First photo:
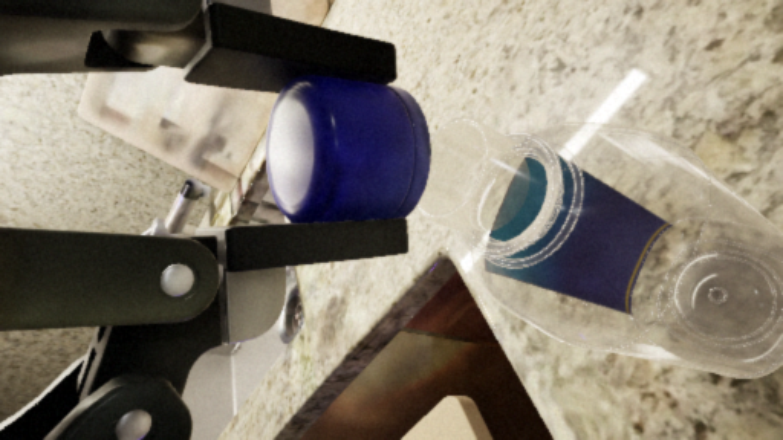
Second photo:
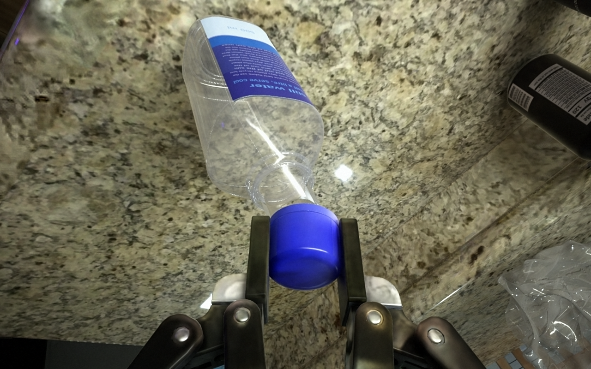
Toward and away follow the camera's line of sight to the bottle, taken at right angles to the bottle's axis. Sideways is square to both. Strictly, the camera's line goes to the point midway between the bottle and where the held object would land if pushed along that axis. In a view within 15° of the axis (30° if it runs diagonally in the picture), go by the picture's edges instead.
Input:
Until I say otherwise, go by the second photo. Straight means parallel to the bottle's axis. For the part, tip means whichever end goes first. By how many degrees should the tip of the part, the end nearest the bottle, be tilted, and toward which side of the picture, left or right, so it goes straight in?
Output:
18.4° to the left
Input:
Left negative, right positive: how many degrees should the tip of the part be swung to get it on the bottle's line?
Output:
-18.4°
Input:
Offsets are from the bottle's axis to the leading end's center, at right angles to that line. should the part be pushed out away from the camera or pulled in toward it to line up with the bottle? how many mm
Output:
pushed out away from the camera, 6.9 mm
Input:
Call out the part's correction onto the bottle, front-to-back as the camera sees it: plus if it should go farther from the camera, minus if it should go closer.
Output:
+6.9 mm
